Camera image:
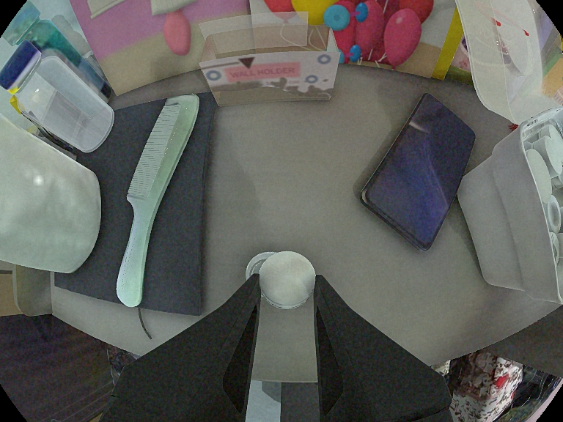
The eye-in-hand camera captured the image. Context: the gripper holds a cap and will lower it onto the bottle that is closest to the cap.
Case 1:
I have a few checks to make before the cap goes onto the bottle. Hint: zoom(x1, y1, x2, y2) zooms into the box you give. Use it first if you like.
zoom(220, 220, 350, 350)
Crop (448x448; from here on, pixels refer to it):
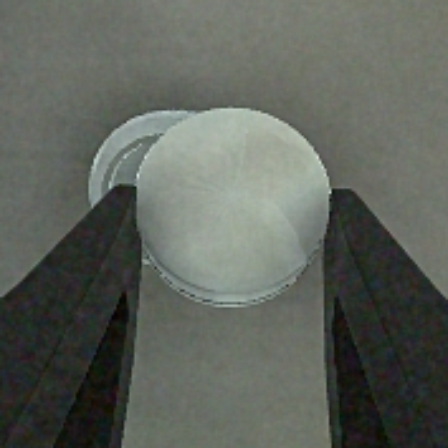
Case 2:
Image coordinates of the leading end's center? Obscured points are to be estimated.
x=230, y=217
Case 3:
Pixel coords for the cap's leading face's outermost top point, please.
x=229, y=131
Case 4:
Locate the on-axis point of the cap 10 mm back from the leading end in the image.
x=232, y=200
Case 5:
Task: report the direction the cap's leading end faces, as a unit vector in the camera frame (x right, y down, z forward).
[-0.01, 0.52, 0.85]
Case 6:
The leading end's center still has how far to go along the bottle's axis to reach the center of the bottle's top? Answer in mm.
Unclear from nearly end-on: probably 9 to 23 mm. A look from the side would settle it.
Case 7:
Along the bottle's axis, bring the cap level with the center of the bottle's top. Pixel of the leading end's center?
x=232, y=205
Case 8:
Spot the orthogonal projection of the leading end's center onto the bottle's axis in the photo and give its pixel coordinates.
x=151, y=205
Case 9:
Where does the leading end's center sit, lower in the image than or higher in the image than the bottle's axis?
Lower
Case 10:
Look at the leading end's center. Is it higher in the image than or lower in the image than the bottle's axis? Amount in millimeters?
Lower, 1.7 mm
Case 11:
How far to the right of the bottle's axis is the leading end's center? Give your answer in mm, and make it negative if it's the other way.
+11.7
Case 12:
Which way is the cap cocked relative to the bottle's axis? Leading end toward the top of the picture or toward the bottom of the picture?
Down
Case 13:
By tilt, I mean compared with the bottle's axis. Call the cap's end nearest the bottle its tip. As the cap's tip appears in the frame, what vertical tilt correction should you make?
Tip tilted up
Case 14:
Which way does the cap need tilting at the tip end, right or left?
Right
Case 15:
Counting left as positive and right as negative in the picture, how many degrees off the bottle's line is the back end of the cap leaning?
-3°
